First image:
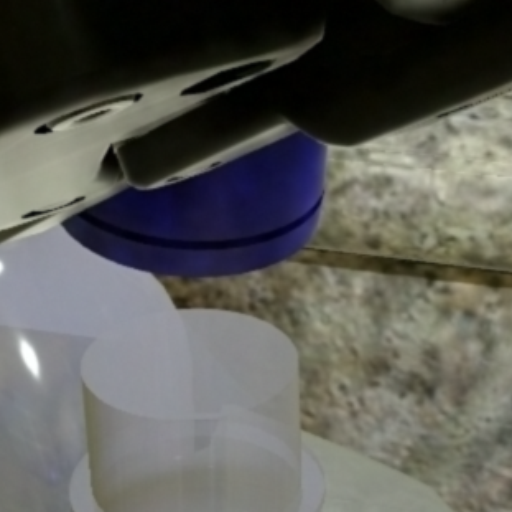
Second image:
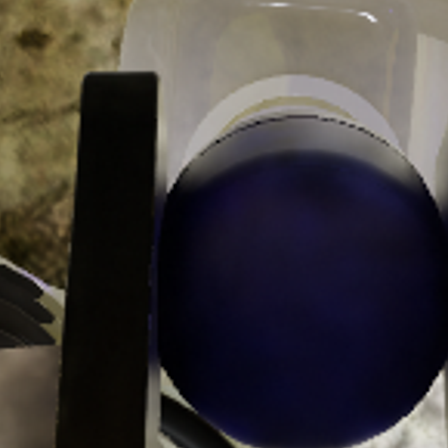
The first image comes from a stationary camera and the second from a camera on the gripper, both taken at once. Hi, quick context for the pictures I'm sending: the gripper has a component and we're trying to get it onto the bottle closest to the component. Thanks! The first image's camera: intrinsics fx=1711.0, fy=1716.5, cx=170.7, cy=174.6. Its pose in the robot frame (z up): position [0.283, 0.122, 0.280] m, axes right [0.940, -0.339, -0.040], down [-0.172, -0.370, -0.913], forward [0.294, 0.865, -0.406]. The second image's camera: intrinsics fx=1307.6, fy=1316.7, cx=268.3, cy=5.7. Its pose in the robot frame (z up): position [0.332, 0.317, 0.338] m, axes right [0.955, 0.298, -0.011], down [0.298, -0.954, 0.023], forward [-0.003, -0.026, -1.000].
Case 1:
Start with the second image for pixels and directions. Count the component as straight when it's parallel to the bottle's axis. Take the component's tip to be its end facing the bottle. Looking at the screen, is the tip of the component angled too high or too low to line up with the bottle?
Too high
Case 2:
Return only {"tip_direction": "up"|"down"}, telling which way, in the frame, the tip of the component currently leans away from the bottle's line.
{"tip_direction": "up"}
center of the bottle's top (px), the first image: (189, 360)
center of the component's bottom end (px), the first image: (186, 203)
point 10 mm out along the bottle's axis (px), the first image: (186, 285)
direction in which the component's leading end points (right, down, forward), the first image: [-0.06, 0.86, 0.50]
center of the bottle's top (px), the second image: (294, 211)
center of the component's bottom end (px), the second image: (298, 248)
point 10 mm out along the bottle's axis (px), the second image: (294, 227)
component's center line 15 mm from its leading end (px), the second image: (302, 303)
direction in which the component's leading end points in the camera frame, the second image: [0.00, -0.17, 0.99]
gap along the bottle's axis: 21 mm
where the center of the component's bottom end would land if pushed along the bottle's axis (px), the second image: (296, 213)
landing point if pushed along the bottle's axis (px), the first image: (192, 360)
